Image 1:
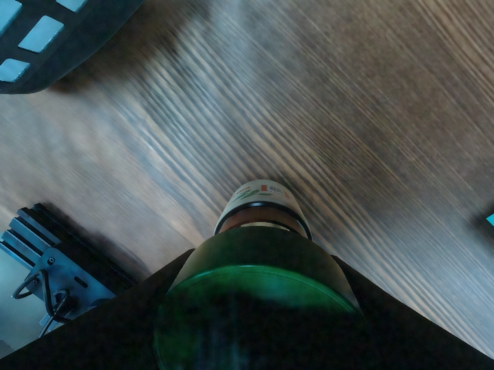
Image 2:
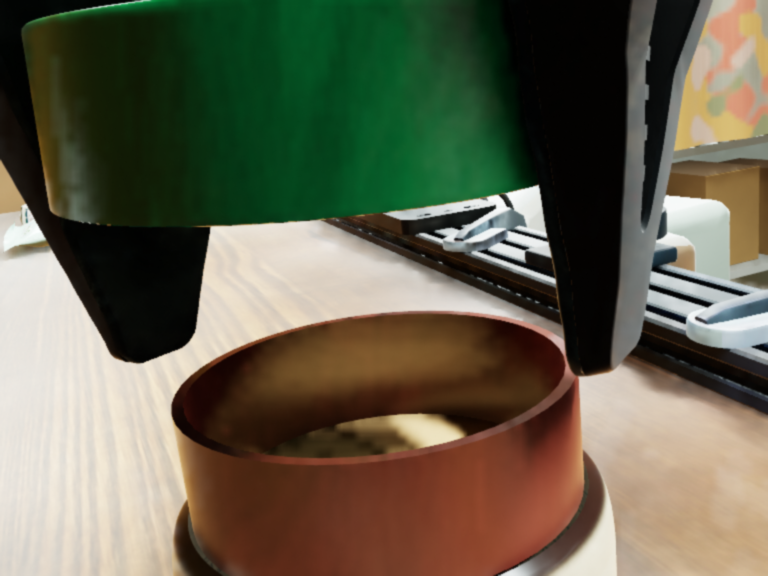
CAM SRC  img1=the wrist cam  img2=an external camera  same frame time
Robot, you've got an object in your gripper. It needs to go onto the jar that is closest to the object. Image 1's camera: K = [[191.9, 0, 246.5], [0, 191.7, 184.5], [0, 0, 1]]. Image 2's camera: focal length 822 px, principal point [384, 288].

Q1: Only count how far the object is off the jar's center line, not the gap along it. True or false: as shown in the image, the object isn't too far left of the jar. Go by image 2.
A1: False

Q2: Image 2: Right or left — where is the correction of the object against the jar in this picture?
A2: Right

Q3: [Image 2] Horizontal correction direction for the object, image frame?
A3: right

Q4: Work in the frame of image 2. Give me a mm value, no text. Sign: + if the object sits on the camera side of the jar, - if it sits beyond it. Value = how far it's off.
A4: 6.4

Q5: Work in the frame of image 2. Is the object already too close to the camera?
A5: Yes

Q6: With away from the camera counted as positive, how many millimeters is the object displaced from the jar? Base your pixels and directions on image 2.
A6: -6.4 mm

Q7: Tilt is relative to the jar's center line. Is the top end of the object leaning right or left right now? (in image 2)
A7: Right
